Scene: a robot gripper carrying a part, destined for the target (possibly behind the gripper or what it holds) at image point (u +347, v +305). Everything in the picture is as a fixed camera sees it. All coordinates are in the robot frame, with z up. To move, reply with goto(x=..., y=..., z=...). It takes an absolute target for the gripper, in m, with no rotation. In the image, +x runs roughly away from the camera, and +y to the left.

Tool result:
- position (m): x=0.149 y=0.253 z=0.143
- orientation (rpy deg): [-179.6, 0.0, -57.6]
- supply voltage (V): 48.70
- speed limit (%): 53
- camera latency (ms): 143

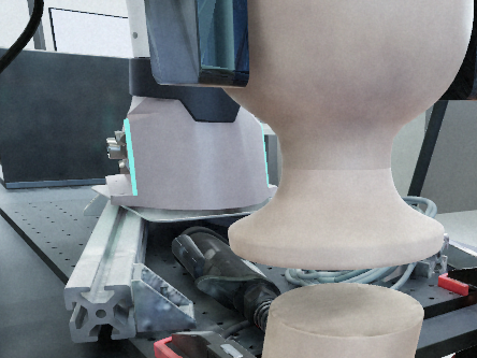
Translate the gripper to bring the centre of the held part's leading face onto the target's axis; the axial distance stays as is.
goto(x=0.148, y=0.251, z=0.143)
